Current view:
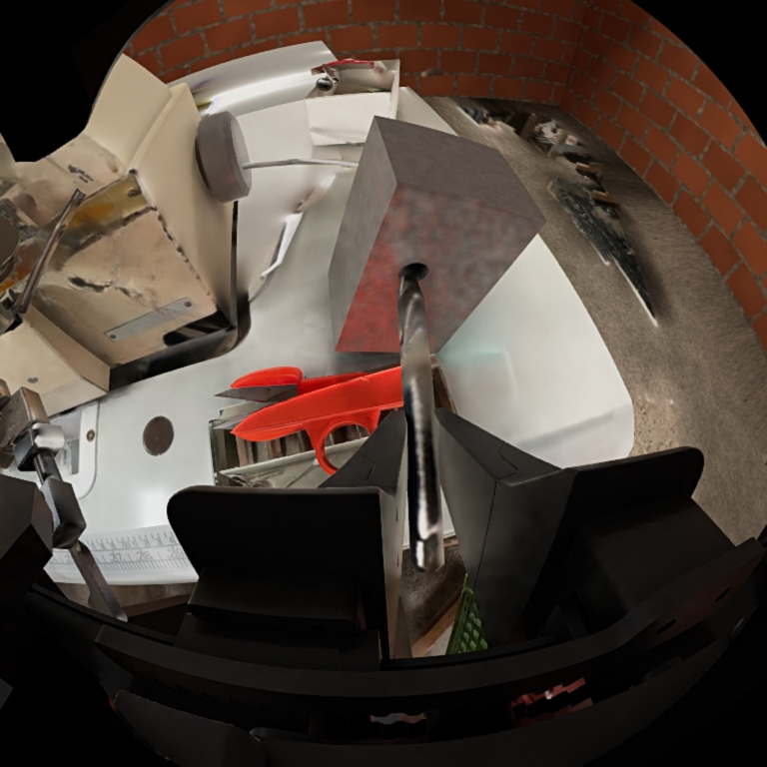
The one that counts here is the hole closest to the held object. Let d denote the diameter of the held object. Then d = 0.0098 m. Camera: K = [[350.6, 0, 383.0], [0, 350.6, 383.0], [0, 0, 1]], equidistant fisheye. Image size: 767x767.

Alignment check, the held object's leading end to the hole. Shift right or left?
right
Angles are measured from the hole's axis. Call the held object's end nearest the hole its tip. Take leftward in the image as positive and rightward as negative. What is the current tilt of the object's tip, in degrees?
-7°
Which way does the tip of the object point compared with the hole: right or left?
Right
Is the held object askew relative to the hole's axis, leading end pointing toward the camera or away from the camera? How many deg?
1 deg toward
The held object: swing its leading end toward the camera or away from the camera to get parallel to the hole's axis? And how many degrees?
1 deg away
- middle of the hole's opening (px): [414, 272]
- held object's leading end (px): [408, 278]
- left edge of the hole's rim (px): [400, 276]
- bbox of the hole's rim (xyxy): [400, 262, 428, 281]
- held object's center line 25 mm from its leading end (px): [413, 336]
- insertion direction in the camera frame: [-0.14, -0.91, 0.39]
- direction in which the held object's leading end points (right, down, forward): [-0.03, -0.93, 0.36]
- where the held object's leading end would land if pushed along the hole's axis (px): [407, 274]
